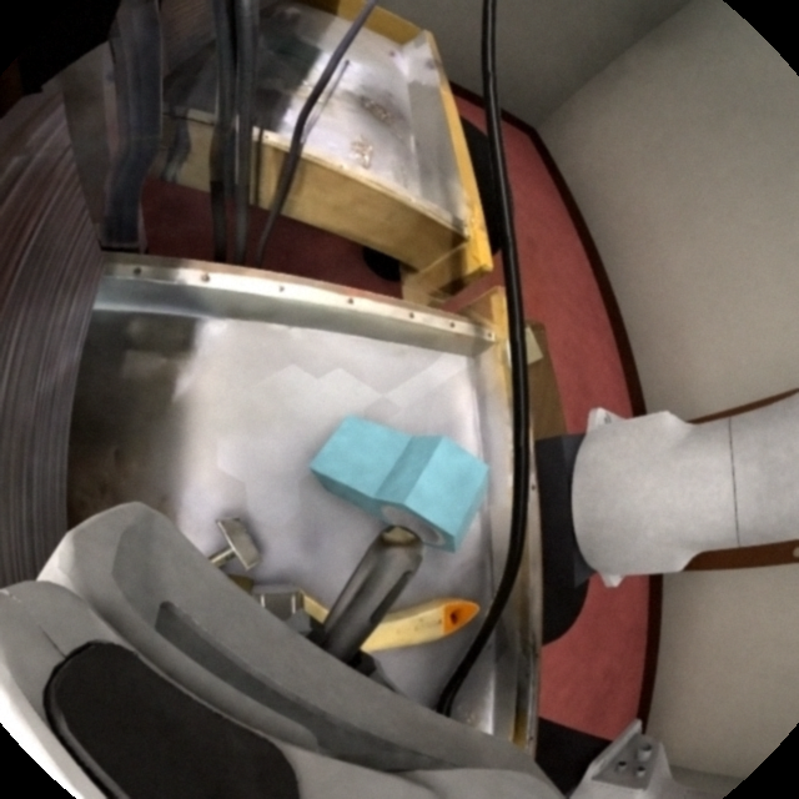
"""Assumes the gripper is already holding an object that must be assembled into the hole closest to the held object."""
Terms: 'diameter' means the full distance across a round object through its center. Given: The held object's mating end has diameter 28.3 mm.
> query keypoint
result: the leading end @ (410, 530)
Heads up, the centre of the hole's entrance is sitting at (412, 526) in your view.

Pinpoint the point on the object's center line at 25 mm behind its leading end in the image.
(385, 569)

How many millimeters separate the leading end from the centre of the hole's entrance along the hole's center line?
3.9 mm

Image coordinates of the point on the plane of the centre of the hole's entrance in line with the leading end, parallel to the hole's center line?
(414, 524)

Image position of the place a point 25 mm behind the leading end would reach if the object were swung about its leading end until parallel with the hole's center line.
(386, 570)
